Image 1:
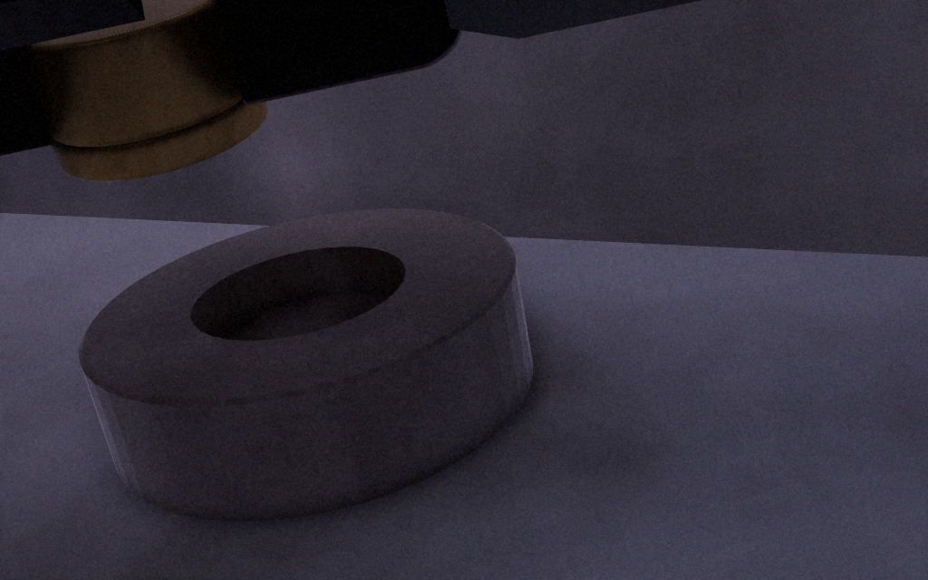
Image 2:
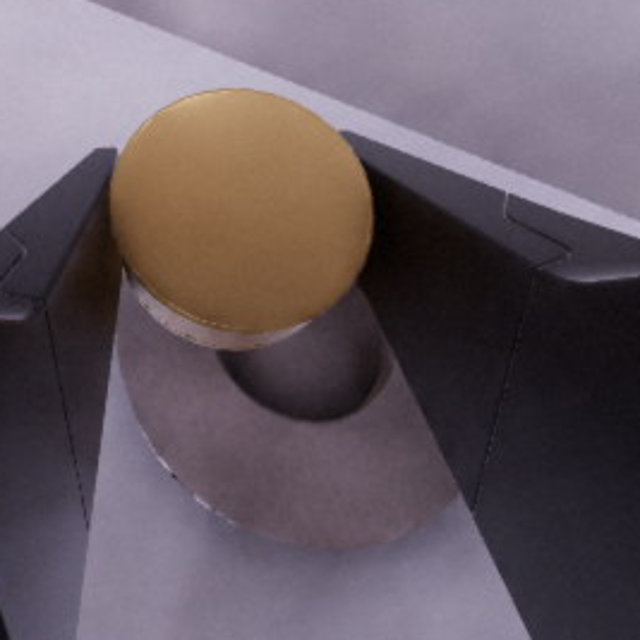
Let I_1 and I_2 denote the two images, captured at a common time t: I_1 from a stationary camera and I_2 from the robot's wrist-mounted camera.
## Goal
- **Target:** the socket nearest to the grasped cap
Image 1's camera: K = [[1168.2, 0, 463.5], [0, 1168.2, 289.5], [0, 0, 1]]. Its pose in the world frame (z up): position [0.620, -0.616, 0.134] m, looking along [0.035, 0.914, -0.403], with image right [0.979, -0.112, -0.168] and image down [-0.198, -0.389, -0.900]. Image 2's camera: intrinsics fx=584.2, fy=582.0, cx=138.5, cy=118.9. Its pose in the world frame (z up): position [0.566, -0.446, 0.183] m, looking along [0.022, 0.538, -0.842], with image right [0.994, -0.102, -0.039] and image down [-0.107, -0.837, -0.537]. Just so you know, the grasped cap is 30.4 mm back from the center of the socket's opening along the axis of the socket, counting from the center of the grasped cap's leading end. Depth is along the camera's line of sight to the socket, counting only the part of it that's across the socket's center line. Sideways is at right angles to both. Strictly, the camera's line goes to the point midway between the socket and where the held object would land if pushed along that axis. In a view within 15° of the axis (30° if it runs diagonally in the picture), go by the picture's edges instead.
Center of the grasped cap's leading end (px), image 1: (166, 136)
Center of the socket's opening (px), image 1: (298, 290)
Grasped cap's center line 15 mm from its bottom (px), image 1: (139, 56)
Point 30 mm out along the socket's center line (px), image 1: (259, 133)
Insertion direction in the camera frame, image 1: [0.17, 0.90, 0.40]
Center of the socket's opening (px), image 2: (300, 320)
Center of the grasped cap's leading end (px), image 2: (226, 239)
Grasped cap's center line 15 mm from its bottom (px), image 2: (233, 214)
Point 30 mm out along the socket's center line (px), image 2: (334, 277)
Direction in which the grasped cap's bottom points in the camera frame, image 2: [0.06, 0.45, 0.89]
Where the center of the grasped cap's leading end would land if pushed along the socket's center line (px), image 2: (214, 288)
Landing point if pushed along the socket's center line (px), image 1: (209, 289)
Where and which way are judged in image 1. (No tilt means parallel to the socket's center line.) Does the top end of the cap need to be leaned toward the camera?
No
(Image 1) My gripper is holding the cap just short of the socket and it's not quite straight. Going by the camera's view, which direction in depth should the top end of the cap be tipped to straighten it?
Away from the camera
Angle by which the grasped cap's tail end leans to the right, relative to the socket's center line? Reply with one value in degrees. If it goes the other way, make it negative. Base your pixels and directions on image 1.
-3
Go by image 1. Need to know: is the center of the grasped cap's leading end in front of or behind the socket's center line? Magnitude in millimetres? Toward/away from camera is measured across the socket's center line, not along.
11 mm behind
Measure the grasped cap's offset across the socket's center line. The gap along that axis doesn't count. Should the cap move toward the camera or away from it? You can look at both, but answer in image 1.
toward
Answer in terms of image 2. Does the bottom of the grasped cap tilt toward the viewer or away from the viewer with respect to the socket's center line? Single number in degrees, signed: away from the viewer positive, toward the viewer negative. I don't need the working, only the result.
6
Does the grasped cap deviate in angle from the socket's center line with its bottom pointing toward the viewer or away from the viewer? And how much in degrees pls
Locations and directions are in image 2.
6 deg away
